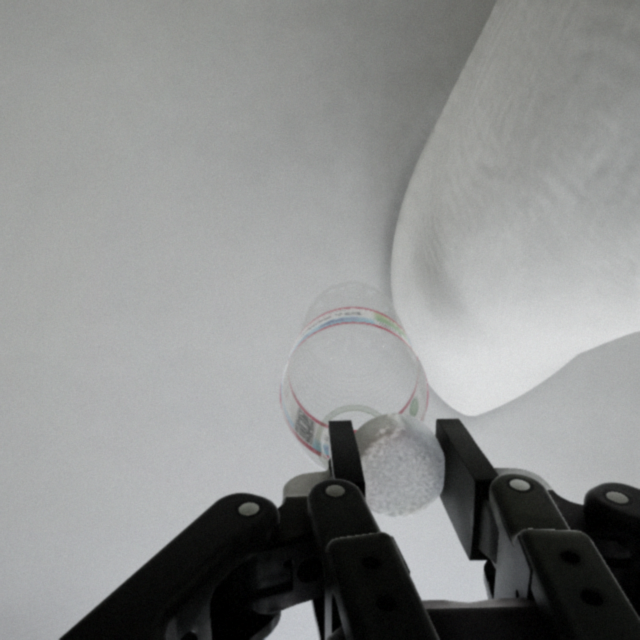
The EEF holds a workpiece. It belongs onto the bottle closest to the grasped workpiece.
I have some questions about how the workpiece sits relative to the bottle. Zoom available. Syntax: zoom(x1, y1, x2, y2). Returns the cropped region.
zoom(290, 300, 510, 520)
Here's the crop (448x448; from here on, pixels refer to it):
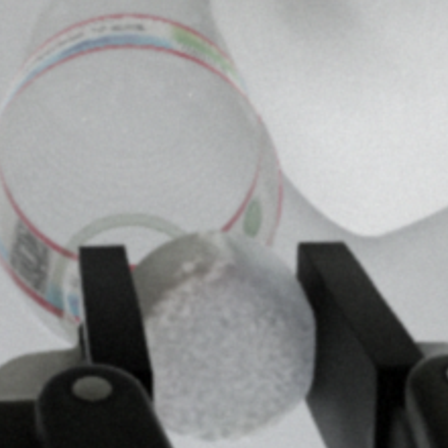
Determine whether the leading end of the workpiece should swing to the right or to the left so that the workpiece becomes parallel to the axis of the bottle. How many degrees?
Right, 5°
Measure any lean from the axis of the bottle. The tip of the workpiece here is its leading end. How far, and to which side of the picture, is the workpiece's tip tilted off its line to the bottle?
5° to the left
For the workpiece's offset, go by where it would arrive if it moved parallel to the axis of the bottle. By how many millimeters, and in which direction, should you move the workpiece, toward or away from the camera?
6.2 mm away from the camera
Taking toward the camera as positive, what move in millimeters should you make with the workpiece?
-6.2 mm
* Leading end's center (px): (209, 319)
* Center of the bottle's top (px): (132, 318)
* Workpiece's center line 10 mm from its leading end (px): (221, 352)
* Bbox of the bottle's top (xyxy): [64, 254, 202, 381]
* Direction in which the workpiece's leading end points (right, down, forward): [-0.04, -0.21, 0.98]
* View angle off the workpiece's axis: 28°
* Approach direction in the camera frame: [0.05, -0.22, 0.98]
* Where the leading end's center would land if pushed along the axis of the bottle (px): (201, 277)
